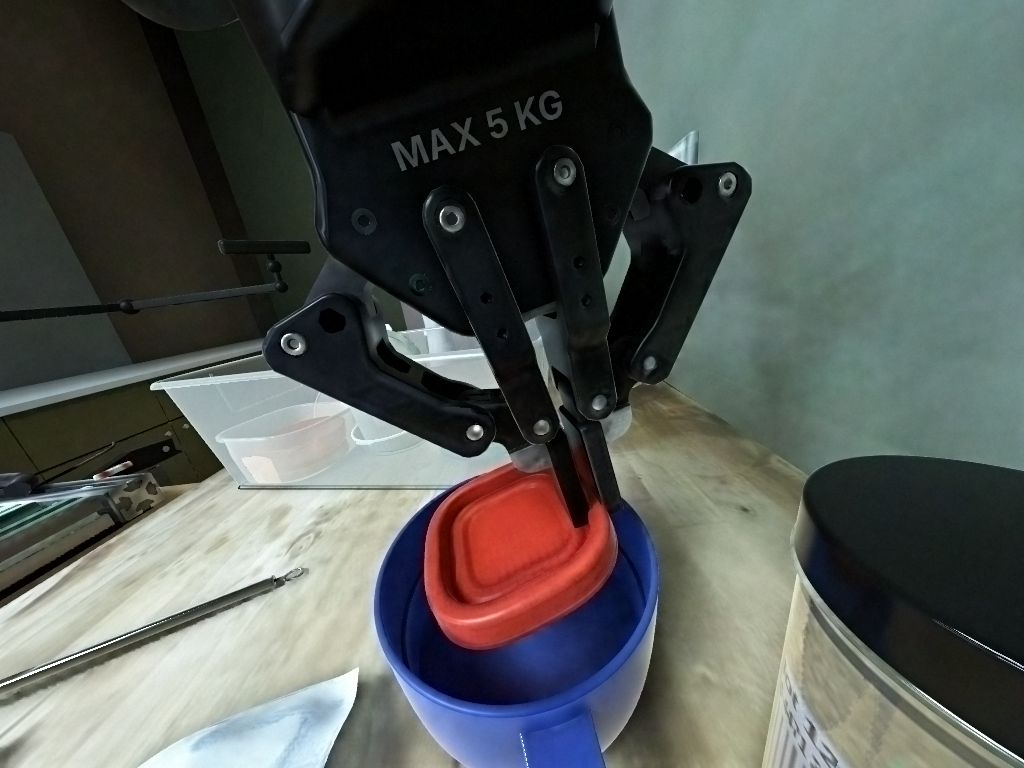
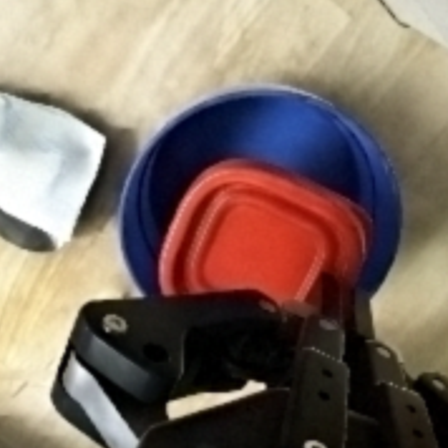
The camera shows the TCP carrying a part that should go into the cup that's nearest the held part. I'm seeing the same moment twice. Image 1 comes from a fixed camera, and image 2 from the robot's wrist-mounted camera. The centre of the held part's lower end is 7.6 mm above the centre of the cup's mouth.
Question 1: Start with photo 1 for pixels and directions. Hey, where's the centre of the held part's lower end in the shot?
(519, 531)
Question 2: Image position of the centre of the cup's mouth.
(513, 540)
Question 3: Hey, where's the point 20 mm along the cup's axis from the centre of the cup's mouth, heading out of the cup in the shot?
(505, 499)
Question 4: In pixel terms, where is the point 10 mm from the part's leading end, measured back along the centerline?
(510, 512)
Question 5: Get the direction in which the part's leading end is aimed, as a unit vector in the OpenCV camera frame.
[0.33, 0.88, 0.34]
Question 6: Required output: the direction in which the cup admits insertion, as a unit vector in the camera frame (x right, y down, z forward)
[0.14, 0.94, 0.30]
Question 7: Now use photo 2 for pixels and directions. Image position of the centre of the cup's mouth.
(263, 234)
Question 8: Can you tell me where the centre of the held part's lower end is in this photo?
(266, 256)
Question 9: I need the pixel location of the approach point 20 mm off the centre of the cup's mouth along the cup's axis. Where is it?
(267, 258)
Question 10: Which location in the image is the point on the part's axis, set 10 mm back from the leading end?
(262, 267)
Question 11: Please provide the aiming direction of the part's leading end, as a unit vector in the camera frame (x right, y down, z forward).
[0.06, -0.18, 0.98]
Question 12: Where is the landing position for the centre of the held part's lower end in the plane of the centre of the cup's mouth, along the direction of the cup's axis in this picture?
(264, 247)
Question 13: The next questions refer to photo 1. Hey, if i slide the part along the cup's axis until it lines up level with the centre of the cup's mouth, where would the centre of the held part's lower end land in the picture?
(521, 546)
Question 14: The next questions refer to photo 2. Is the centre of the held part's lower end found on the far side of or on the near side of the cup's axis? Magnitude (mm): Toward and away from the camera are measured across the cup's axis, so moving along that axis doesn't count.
5 mm to the far side
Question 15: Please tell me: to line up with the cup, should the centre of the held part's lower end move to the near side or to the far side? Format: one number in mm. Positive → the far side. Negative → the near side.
-5
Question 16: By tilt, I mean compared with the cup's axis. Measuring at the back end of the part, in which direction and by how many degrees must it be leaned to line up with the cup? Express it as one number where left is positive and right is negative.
-10°
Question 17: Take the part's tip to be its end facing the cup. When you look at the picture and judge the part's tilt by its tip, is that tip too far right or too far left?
The tip is too far right.
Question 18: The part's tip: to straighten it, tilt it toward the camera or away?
Toward, by 6°.
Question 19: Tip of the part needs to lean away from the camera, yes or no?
No
